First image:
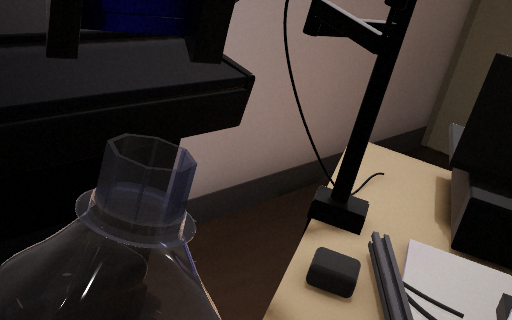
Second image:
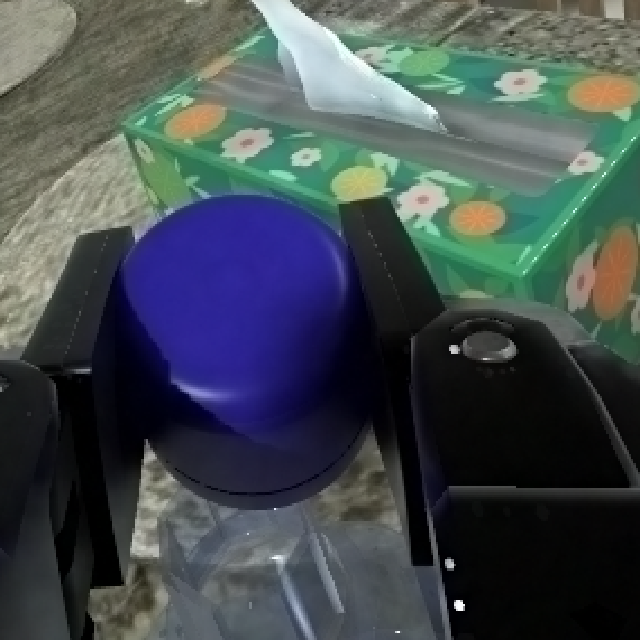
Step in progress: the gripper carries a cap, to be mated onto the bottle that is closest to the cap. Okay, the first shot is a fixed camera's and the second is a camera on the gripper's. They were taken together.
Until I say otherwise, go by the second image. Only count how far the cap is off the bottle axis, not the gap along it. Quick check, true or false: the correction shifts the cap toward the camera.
False

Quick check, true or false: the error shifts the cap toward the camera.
True

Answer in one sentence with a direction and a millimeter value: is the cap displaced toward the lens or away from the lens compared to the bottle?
It is displaced 7.1 mm toward the lens.

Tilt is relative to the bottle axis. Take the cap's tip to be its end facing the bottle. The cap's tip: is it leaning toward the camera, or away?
away

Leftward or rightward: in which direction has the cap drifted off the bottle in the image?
Rightward

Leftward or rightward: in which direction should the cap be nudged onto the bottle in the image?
Leftward

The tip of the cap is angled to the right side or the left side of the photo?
It is angled to the left side.
